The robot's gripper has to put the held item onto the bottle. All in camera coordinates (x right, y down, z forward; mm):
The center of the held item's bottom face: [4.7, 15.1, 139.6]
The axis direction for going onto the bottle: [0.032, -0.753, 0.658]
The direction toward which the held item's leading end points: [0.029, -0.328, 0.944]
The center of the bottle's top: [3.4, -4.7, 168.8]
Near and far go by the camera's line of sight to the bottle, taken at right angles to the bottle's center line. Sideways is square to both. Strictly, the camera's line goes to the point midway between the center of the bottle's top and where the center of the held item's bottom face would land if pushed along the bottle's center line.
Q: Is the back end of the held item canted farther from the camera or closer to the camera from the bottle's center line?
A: Closer
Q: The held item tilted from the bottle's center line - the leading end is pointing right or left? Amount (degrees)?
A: 0°
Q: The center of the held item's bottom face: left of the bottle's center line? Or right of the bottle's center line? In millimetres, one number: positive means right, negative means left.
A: 2.4
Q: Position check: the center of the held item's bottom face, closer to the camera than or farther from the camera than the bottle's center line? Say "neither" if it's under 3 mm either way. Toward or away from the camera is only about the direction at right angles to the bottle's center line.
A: Closer
